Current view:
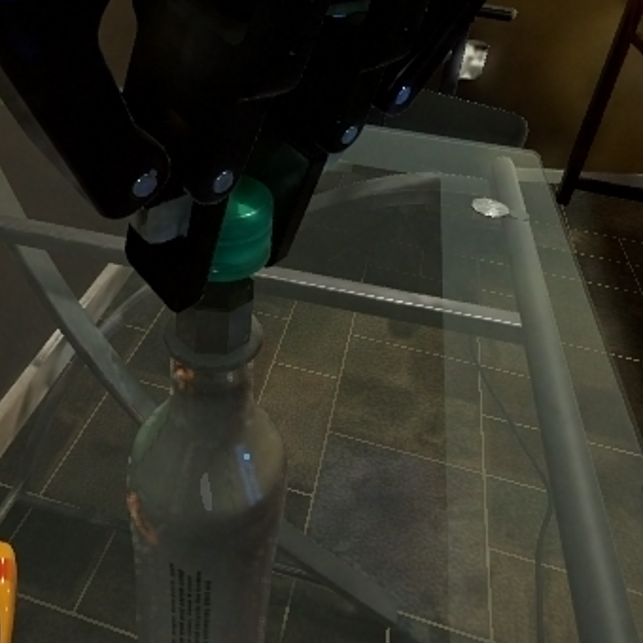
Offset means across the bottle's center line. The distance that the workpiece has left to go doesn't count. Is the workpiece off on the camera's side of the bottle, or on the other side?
the other side
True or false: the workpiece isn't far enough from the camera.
False
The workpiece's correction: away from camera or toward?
Toward the camera.
